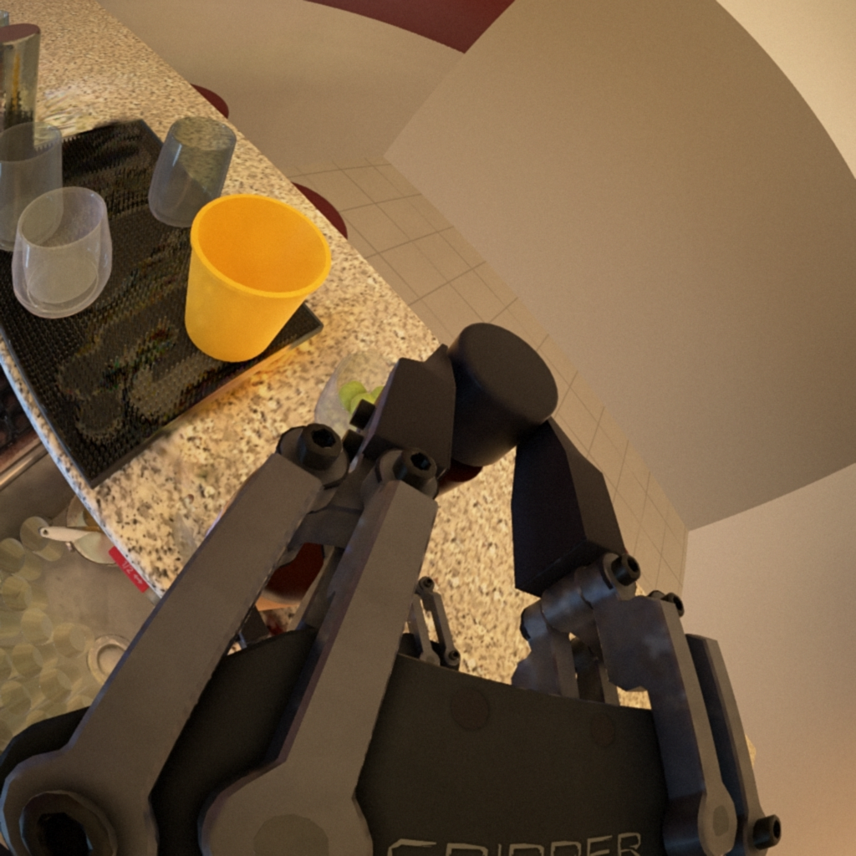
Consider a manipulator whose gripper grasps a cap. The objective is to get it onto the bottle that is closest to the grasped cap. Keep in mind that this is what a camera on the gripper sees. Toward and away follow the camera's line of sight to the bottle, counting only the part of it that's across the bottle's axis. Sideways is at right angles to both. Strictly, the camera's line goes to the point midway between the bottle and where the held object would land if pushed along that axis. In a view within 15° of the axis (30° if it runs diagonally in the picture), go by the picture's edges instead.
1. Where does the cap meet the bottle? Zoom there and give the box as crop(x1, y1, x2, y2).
crop(340, 320, 550, 530)
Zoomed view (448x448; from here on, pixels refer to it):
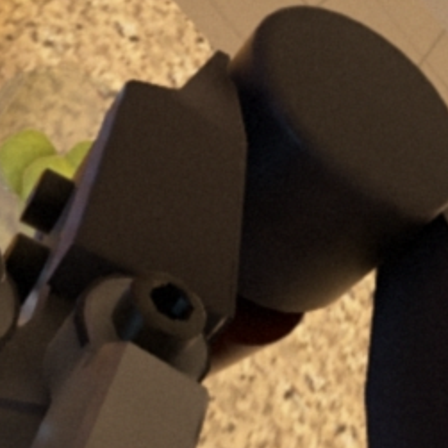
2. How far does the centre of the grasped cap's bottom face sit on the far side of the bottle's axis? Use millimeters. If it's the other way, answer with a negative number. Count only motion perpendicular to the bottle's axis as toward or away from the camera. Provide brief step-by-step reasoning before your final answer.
Leading end at (263, 210), bottle at (237, 243)
Gap along the axis ≈ 3.2 mm
Pushed straight on, it lands at (248, 220)
Its miss has a component of 22.0 px farther from the camera
Scale that way ≈ 5.05 px/mm
Offset = 22.0 / 5.05 = 4.4 mm
Final answer: 4.4
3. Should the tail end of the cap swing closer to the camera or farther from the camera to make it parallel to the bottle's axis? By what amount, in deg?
0°
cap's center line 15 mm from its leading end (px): (327, 142)
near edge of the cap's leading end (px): (192, 255)
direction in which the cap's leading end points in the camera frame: [-0.47, 0.54, 0.70]
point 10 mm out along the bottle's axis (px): (286, 211)
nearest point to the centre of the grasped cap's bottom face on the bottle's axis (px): (252, 233)
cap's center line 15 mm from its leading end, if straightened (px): (340, 159)
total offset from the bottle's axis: 4.7 mm
